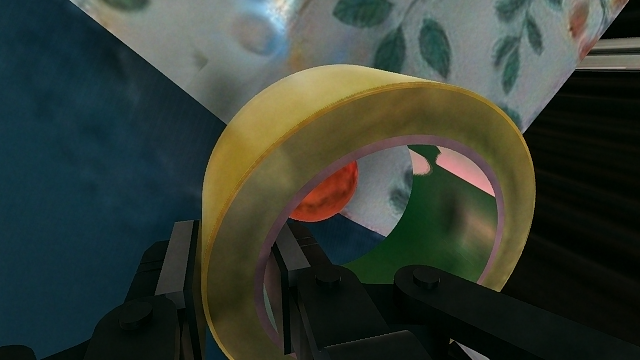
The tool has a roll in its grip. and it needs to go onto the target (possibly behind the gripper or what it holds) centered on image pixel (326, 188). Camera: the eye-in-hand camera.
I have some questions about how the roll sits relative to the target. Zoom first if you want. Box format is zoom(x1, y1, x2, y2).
zoom(140, 10, 490, 360)
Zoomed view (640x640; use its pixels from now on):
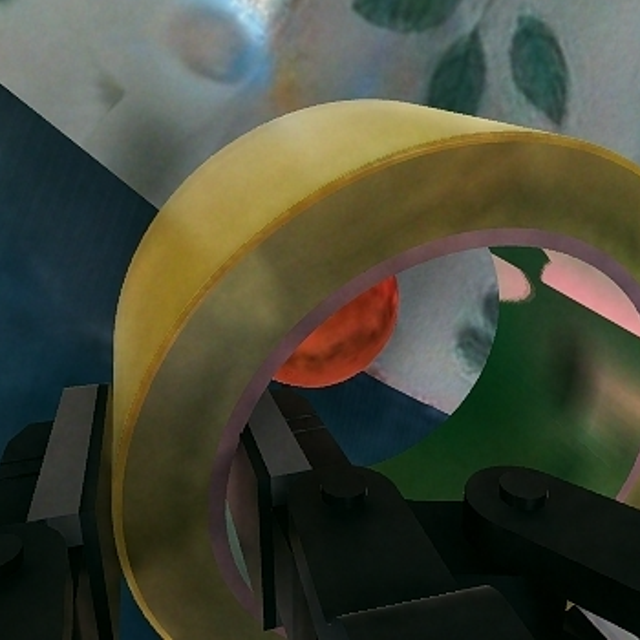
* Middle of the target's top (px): [340, 326]
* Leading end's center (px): [356, 340]
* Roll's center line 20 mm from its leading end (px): [391, 384]
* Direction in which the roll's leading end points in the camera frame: [-0.31, -0.39, 0.87]
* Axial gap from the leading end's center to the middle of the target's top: 10 mm
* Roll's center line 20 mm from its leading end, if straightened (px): [393, 376]
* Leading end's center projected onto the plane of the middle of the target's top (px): [341, 326]
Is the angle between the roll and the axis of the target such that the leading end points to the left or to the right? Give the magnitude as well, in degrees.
Right, 1°
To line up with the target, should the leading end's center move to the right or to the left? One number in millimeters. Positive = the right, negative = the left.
0
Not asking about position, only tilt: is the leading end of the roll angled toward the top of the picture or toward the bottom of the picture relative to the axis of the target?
Up
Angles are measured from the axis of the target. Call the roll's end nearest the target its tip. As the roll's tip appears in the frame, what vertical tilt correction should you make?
Tip tilted down
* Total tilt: 5°
